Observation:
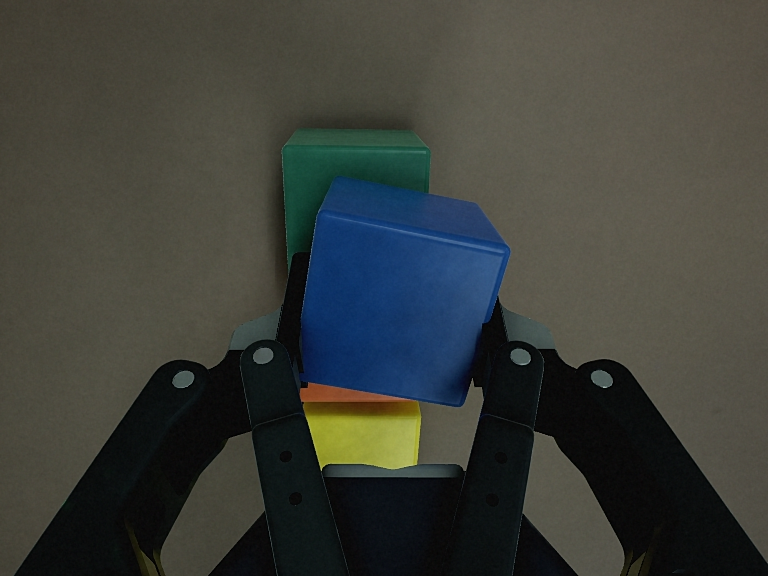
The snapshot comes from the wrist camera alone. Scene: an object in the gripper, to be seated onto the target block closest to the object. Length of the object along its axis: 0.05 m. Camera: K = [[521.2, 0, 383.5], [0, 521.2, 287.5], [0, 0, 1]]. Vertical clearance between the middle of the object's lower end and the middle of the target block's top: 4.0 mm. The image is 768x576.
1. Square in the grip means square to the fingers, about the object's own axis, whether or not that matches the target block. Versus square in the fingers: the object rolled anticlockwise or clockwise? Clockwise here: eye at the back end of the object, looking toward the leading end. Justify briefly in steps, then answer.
Across its leading end, its midline runs from (323,244) to (461,270)
Square in the fingers, that would run from (322,257) to (463,257)
So it's rolled about 11° clockwise
Final answer: Clockwise

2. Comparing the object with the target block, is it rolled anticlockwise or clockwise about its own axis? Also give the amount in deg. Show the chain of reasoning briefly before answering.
Across its leading end, its midline runs from (323,244) to (461,270)
Matched to the target block, that would run from (322,256) to (463,258)
So it's rolled about 10° clockwise
Final answer: Clockwise, 10°

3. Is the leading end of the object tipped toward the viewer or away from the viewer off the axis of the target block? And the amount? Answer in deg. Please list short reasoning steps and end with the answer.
If it were straight, the object would be seen about 21° from end-on
It's seen about 19° from end-on
Its back end leans 21 - 19 = 2° toward the viewer, so its leading end points away from the viewer
Final answer: Away, 2°

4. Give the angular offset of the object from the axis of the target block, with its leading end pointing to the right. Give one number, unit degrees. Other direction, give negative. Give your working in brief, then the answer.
Leading end at (392,257)
30 mm back along its center line: (394,290)
If it were straight, that would be at (400,292)
The difference has a component of 5.5 px to the left
At about 3.35 px/mm, that's 5.5 / 3.35 = 1.6 mm
Its back end leans asin(1.6 / 30) = 3° that way, so its leading end points to the right
Final answer: 3

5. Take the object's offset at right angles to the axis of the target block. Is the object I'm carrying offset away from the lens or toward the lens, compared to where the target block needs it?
It's offset away from the lens.

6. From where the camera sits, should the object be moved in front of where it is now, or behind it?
in front

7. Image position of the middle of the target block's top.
(356,220)

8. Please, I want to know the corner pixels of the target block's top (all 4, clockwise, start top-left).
(280,146), (431,148), (424,285), (288,285)

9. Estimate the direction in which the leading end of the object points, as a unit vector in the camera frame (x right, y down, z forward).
[0.00, -0.38, 0.92]

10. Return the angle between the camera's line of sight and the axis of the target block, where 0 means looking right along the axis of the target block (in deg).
16°

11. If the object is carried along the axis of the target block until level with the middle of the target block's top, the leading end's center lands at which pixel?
(392,253)
